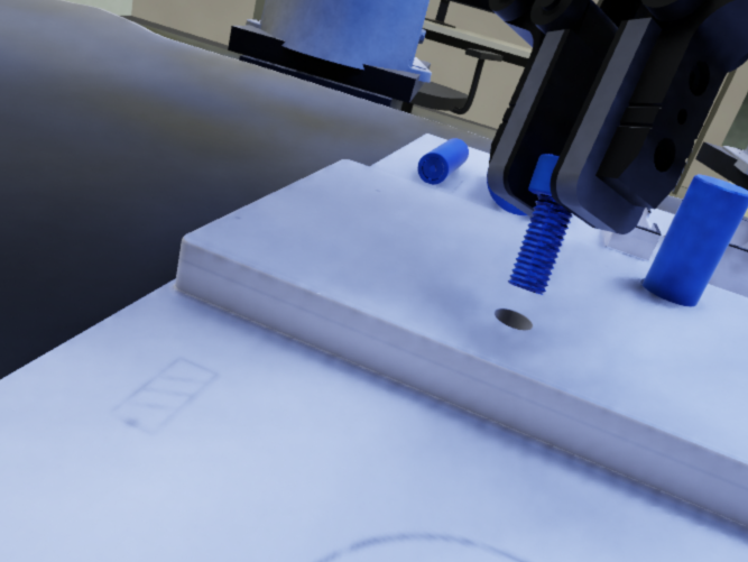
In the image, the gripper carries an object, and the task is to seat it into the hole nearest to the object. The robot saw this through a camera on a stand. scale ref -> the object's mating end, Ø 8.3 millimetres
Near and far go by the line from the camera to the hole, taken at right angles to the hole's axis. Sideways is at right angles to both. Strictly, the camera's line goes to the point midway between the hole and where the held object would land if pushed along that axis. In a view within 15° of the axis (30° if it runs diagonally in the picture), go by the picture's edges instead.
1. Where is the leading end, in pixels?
(525, 288)

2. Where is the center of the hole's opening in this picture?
(513, 318)

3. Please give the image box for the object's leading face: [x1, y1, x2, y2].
[506, 282, 544, 295]

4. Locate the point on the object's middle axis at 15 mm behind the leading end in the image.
(549, 223)

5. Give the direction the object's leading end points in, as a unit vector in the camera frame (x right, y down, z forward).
[-0.32, 0.94, 0.07]

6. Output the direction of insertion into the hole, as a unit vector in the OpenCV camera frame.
[-0.25, 0.89, 0.38]

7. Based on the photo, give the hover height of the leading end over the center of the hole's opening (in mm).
10 mm

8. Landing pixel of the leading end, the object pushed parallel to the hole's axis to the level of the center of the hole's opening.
(509, 329)

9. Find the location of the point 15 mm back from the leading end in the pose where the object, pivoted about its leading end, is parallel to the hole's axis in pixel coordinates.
(550, 226)

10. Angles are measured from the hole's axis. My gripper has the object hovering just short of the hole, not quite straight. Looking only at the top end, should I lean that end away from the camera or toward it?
Toward the camera.

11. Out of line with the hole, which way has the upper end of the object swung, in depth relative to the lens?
Away from the lens

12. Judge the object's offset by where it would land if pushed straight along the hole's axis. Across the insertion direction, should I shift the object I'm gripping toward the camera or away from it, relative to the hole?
I should shift it away from the camera.

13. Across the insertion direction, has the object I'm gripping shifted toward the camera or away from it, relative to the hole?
It has shifted toward the camera.
